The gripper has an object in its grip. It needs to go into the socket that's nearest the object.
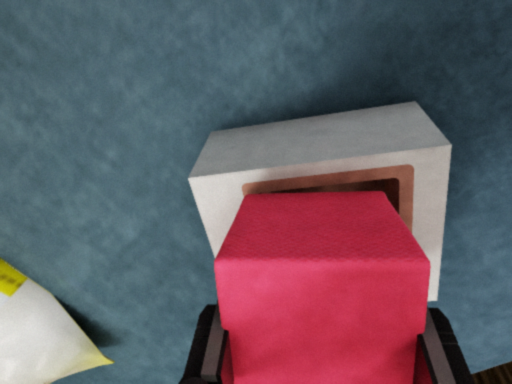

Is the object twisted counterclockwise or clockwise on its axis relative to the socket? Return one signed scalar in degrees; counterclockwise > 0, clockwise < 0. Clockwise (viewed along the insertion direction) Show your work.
Across its leading end, its midline runs from [249, 253] to [380, 252]
Matched to the socket, that would run from [250, 259] to [380, 246]
So it's rolled about 6° clockwise
Answer: -6

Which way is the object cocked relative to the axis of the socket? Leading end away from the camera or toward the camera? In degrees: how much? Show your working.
If it were straight, the object would be seen about 42° from end-on
It's seen about 28° from end-on
Its rear end leans 42 - 28 = 14° toward the camera, so its leading end points away from the camera
Answer: 14 degrees away

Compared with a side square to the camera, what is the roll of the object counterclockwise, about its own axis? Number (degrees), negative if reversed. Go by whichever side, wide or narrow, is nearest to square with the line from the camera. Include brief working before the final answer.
Across its leading end, its midline runs from [249, 253] to [380, 252]
Square to the camera, that would run from [249, 255] to [381, 249]
So it's rolled about 3° clockwise
Answer: -3

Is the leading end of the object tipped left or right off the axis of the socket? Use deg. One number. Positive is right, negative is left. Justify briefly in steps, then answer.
Leading end at [313, 253]
50 mm back along its center line: [318, 312]
If it were straight, that would be at [317, 333]
The difference has a component of 2.3 px right
At about 2.45 px/mm, that's 2.3 / 2.45 = 0.9 mm
Its rear end leans asin(0.9 / 50) = 1° that way, so its leading end points left
Answer: -1

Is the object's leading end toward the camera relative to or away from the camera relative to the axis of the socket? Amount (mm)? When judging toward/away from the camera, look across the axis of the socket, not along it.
0.0 mm
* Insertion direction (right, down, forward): [0.10, -0.54, 0.84]
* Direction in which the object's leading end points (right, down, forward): [0.12, -0.32, 0.94]
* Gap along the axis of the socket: 9.4 mm
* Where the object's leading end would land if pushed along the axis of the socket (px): [313, 241]
